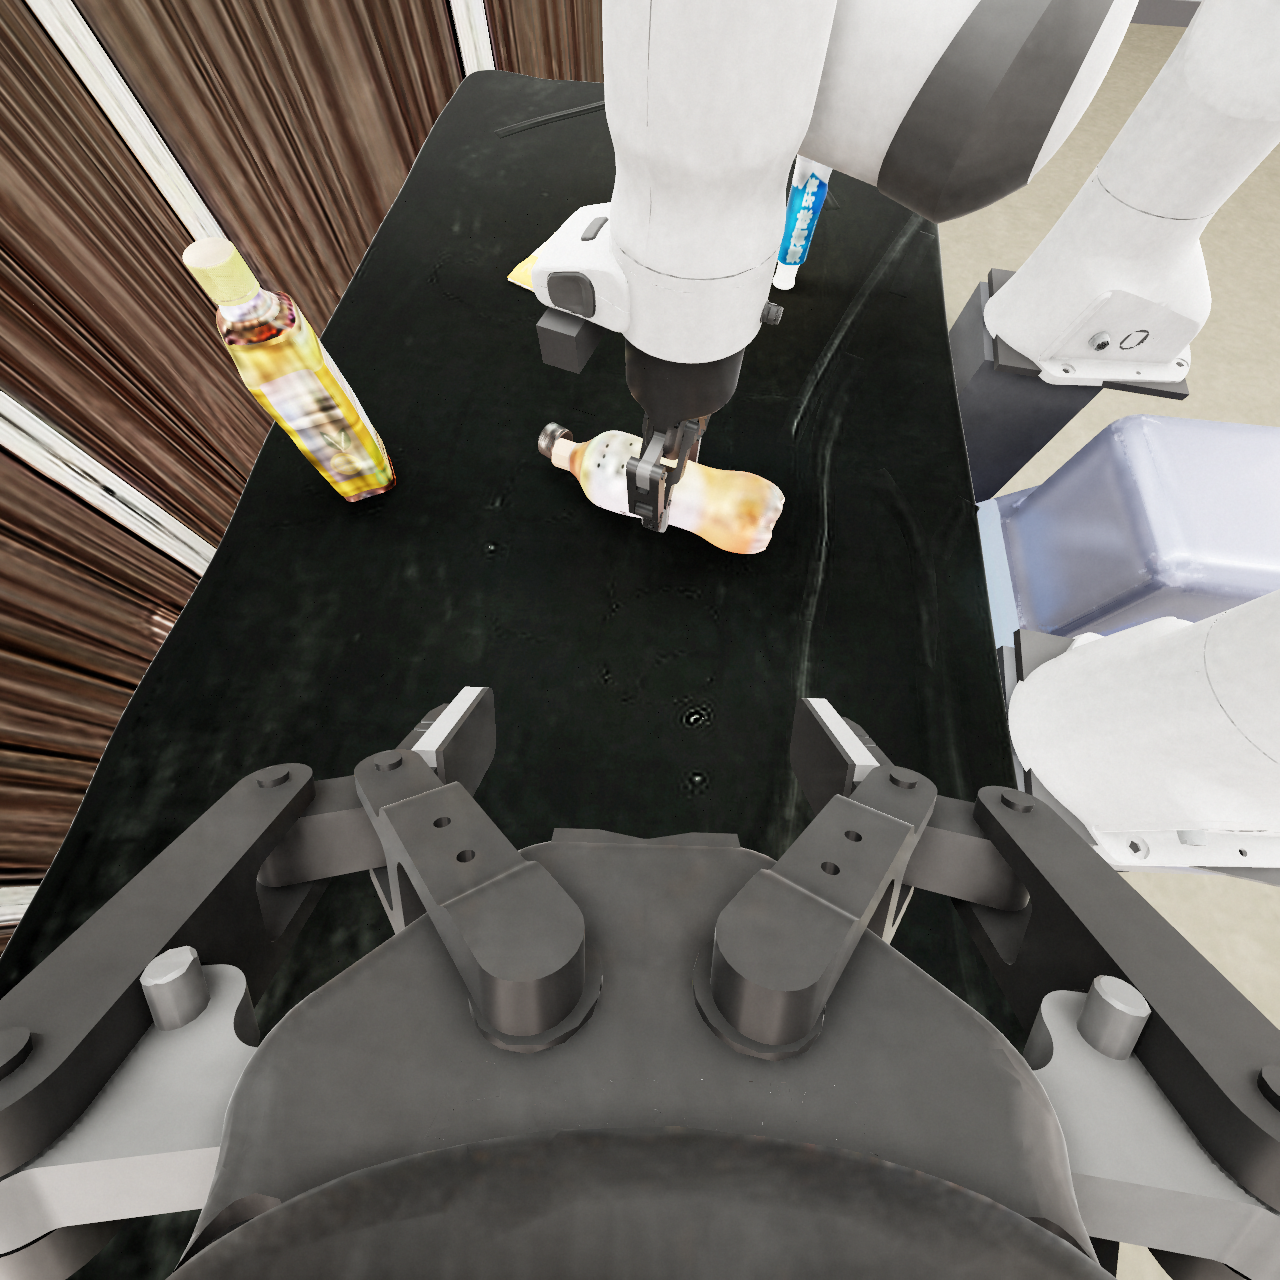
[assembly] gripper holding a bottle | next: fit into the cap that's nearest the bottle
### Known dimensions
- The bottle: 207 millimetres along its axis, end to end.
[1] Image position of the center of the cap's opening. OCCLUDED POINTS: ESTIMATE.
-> (563, 446)
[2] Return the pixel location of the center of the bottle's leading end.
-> (557, 452)
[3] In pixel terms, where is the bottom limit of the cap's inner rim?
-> (557, 460)
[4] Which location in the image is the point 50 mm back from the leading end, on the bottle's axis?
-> (607, 469)
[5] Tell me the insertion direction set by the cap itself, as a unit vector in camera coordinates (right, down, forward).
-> [-0.83, -0.52, 0.19]
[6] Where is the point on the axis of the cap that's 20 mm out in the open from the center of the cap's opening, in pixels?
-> (580, 456)
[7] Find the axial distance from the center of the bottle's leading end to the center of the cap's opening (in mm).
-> 5 mm
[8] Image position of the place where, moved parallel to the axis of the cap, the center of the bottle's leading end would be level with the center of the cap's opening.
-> (553, 449)
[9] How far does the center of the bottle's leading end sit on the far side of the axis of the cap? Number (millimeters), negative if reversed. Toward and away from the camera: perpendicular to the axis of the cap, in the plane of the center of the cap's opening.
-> -15
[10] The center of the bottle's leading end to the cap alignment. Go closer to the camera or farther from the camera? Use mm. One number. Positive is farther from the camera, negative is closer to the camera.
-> 15
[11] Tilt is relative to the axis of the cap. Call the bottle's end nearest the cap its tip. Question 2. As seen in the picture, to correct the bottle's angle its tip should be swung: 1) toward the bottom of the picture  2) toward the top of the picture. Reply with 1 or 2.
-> 2
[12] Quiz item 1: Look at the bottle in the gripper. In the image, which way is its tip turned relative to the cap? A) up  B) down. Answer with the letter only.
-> B
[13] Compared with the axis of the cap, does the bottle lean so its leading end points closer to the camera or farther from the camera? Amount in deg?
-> Closer, 6 deg
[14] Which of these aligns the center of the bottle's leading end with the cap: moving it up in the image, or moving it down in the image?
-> Up
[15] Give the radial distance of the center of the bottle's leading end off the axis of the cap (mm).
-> 16 mm
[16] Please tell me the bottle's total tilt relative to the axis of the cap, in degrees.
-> 11 deg
